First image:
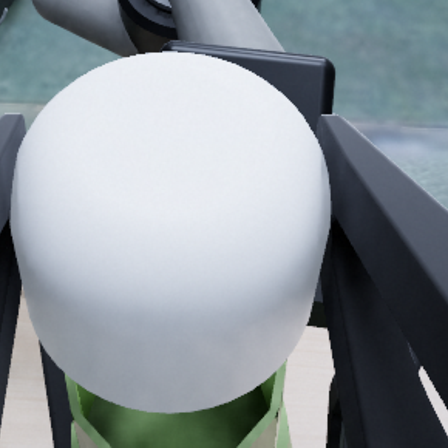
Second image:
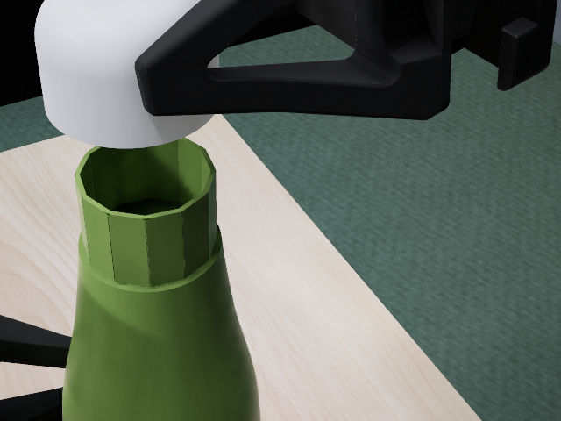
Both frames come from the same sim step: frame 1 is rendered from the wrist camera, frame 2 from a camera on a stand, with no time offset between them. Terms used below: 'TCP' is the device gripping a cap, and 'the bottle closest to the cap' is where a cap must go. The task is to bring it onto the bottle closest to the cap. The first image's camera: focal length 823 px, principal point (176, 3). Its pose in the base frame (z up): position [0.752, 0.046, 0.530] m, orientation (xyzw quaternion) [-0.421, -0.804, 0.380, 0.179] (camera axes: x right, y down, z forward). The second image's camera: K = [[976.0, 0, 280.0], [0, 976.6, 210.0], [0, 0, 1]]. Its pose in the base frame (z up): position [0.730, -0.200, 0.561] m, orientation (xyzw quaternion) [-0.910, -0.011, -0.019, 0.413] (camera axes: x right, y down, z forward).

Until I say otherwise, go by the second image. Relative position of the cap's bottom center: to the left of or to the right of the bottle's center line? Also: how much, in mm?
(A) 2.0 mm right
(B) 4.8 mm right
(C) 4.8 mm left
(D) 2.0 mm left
D

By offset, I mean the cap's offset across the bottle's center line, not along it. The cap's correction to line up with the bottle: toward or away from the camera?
Away

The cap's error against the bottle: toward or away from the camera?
Toward

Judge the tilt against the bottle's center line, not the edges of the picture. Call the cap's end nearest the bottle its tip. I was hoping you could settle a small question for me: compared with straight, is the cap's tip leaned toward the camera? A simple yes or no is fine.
Yes

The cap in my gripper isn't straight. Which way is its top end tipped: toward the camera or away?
Away from the camera.
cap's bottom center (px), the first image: (169, 265)
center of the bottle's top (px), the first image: (174, 358)
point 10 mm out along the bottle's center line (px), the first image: (172, 327)
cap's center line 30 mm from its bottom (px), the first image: (173, 136)
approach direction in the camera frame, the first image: [0.03, 0.76, 0.65]
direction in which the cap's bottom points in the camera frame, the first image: [-0.02, 0.75, 0.66]
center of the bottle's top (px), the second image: (145, 171)
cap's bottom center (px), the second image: (133, 99)
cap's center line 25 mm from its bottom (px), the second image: (125, 8)
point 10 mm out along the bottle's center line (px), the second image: (143, 141)
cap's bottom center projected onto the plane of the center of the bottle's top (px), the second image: (138, 174)
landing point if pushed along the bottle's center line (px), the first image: (175, 345)
